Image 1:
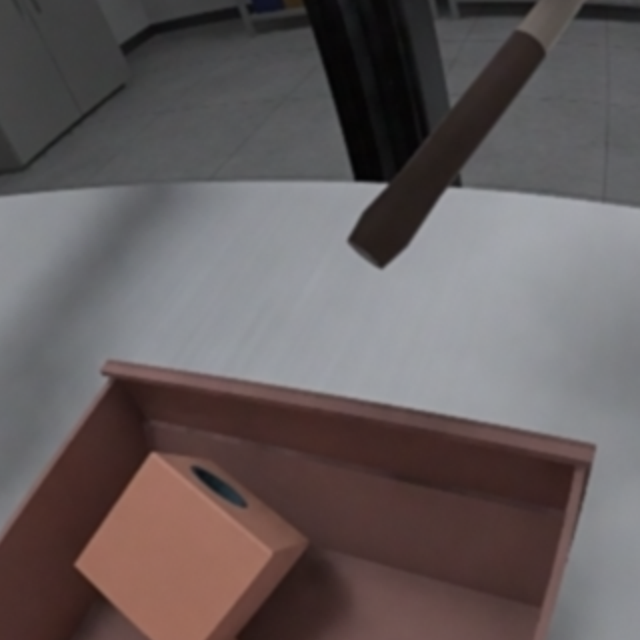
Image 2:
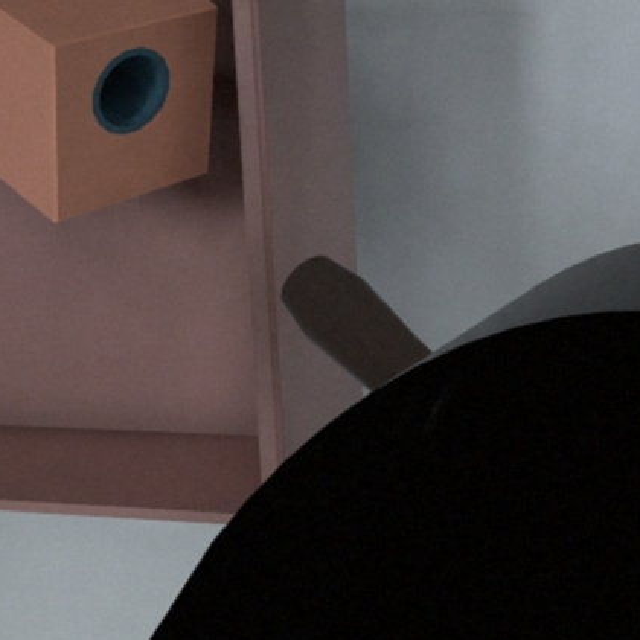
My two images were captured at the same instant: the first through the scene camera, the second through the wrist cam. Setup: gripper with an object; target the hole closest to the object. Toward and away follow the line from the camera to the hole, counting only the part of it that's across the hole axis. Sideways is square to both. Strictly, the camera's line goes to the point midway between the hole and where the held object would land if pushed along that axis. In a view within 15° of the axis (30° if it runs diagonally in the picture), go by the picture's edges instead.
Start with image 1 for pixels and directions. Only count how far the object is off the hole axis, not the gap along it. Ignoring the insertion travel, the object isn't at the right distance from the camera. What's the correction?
Move it farther from the camera.
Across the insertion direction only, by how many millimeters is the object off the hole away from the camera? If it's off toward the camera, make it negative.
-7.8 mm
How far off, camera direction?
7.8 mm too close to the camera.
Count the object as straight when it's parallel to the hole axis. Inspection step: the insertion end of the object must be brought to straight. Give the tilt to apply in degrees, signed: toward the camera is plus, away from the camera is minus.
4°
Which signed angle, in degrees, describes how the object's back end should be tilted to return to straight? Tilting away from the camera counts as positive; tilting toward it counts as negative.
+4°
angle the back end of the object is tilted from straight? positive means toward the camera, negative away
+4°
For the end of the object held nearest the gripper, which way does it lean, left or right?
right
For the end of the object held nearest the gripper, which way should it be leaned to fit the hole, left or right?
left
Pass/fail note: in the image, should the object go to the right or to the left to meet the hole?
To the right
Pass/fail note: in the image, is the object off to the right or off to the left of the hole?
Off to the left
